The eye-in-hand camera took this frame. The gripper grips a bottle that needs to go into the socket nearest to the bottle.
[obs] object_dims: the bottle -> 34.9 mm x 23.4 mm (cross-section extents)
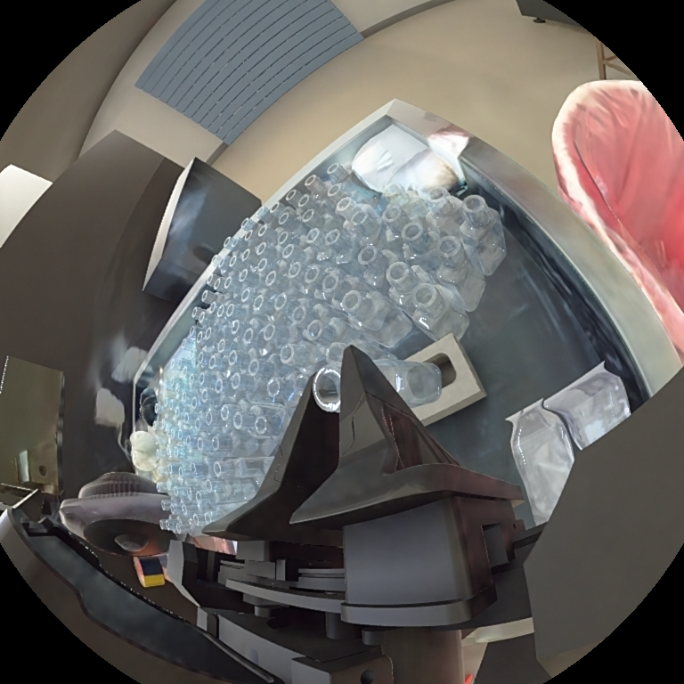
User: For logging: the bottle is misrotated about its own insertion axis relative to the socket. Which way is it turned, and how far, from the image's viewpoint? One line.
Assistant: clockwise 26 degrees

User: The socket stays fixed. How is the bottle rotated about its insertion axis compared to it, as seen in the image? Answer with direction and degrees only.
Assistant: clockwise 26 degrees

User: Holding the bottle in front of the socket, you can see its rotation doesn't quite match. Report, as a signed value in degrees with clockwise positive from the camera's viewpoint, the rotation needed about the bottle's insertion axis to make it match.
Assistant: -26 degrees

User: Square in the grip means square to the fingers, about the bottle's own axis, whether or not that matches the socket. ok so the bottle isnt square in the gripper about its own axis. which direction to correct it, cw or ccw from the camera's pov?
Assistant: ccw

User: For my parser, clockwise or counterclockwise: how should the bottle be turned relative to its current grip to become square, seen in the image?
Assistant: counterclockwise

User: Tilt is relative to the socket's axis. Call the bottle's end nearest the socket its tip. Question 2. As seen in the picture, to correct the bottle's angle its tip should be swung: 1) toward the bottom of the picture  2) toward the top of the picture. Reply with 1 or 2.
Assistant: 1

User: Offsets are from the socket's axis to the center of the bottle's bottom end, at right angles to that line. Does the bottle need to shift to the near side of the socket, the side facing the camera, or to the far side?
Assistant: far

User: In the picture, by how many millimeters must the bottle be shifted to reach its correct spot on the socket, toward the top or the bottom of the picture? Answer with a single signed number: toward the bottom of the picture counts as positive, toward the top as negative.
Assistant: -8 mm

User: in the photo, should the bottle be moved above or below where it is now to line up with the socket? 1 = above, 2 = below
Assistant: 1
